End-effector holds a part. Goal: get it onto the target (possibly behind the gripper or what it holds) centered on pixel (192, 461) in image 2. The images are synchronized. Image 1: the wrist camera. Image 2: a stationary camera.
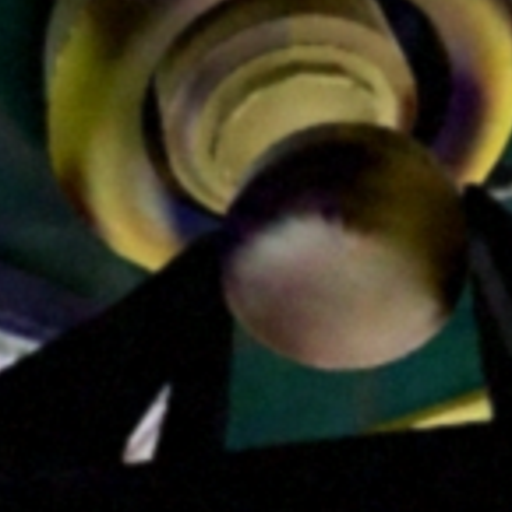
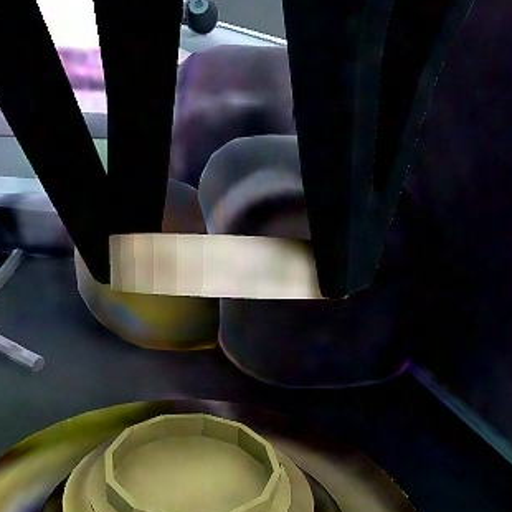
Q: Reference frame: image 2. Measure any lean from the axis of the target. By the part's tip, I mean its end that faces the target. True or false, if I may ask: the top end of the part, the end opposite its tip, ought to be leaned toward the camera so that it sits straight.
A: True

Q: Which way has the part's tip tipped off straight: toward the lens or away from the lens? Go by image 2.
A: Toward the lens, by 20.7°.

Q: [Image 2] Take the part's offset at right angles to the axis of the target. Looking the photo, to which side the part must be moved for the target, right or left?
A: Left

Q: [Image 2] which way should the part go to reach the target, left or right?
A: left

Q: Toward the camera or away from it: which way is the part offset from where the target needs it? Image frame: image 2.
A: Away

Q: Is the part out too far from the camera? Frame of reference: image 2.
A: Yes

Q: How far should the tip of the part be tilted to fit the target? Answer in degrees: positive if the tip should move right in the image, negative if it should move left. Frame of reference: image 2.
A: -2.7°

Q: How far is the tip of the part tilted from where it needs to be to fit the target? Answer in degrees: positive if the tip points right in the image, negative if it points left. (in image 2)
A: +2.7°
